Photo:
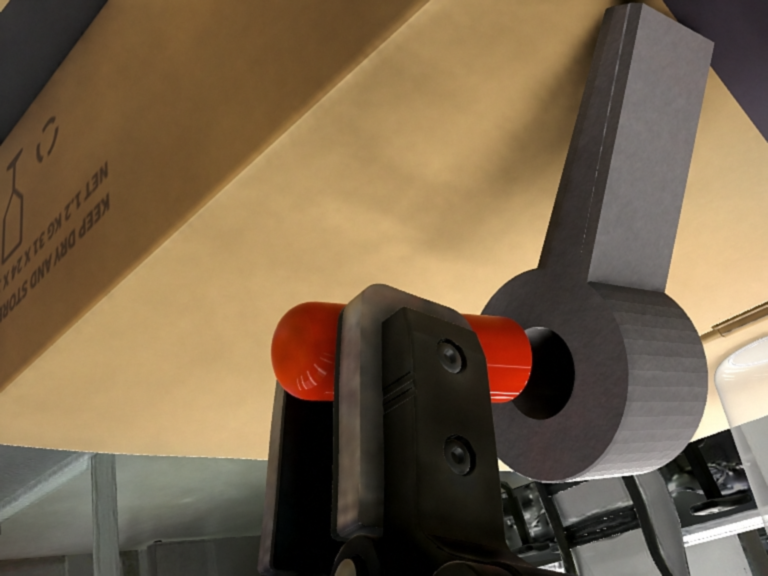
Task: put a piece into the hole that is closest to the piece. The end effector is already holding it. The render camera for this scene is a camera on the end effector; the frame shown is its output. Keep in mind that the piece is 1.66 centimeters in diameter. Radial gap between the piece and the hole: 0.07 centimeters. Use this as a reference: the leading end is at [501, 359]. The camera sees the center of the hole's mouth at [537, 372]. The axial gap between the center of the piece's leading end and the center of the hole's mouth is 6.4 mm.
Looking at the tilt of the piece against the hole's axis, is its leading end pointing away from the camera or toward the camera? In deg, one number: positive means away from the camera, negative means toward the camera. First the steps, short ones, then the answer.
If it were straight, the piece would be seen about 45° from end-on
It's seen about 46° from end-on
Its tail end leans 46 - 45 = 1° away from the camera, so its leading end points toward the camera
So: -1

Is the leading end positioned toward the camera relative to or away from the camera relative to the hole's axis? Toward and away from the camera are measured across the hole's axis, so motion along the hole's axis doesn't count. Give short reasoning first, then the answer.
Leading end at [501, 359], hole at [537, 372]
Gap along the axis ≈ 6.4 mm
Pushed straight in, it lands at [524, 360]
Its miss has a component of 13.5 px away from the camera
Scale that way ≈ 3.8 px/mm
Offset = 13.5 / 3.8 = 3.6 mm
So: Away

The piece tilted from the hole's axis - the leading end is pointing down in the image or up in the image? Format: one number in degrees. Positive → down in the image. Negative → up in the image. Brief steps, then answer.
Leading end at [501, 359]
30 mm back along its center line: [375, 353]
If it were straight, that would be at [376, 353]
The difference has a component of 0.1 px down in the image
At about 5.87 px/mm, that's 0.1 / 5.87 = 0.0 mm
Its tail end leans asin(0.0 / 30) = 0° that way
So: 0
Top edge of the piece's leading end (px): [502, 316]
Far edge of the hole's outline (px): [504, 371]
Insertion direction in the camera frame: [0.81, 0.09, 0.58]
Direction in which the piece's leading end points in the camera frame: [0.82, 0.09, 0.56]
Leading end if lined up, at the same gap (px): [515, 372]
